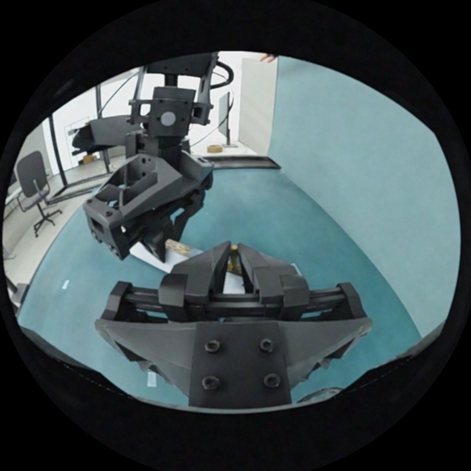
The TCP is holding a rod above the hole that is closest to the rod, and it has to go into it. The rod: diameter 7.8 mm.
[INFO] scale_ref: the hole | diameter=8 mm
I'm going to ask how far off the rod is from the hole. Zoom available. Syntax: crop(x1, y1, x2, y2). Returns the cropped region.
crop(190, 210, 290, 310)
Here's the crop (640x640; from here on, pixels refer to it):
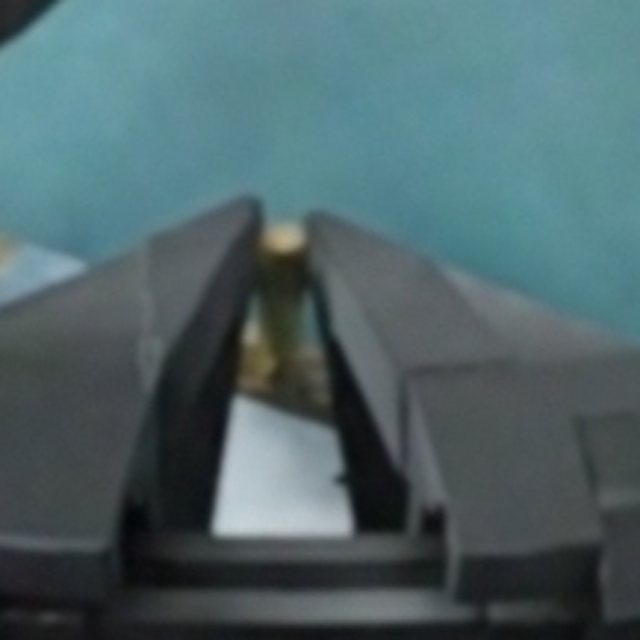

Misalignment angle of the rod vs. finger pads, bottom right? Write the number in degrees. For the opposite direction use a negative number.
0

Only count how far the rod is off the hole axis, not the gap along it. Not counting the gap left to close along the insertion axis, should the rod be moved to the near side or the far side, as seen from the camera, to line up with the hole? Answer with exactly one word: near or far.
near

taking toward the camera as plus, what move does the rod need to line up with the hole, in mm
+1.7 mm

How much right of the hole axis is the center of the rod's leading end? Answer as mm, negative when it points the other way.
4.8

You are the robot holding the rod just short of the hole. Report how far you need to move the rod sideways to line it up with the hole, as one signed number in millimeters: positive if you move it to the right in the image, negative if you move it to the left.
-4.8 mm
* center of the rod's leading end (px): (280, 347)
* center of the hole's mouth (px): (249, 360)
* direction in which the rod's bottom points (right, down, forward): [-0.02, 0.77, 0.64]
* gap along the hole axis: 1.8 mm
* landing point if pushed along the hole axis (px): (279, 354)
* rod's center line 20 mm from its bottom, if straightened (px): (285, 259)
